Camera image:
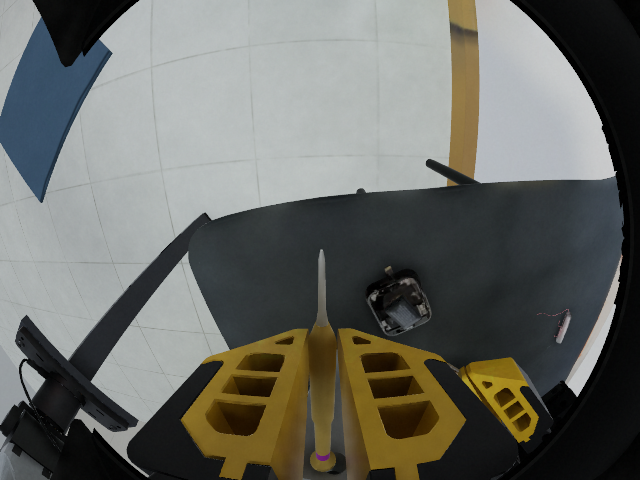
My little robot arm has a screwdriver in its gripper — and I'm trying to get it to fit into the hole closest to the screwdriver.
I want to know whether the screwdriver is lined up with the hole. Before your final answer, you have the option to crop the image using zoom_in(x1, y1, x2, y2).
zoom_in(280, 380, 380, 480)
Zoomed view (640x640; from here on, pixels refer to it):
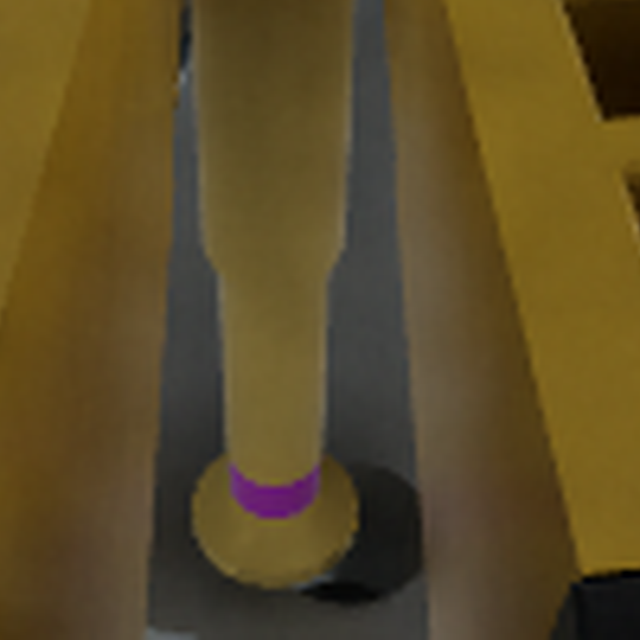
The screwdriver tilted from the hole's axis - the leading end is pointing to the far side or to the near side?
near side
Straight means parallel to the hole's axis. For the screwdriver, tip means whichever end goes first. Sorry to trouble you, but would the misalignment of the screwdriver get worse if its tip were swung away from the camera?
No
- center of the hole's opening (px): (348, 532)
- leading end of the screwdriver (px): (275, 523)
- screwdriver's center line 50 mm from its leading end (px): (273, 228)
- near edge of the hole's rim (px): (346, 605)
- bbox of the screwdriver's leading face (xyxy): [193, 457, 356, 591]
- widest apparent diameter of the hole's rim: 170 px
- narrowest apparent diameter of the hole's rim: 143 px
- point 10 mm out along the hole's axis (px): (351, 495)
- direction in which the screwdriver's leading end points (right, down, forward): [0.01, 0.94, 0.35]
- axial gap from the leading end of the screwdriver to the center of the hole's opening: 3.5 mm
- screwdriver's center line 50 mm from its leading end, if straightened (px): (271, 275)
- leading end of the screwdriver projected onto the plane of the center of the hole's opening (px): (275, 536)
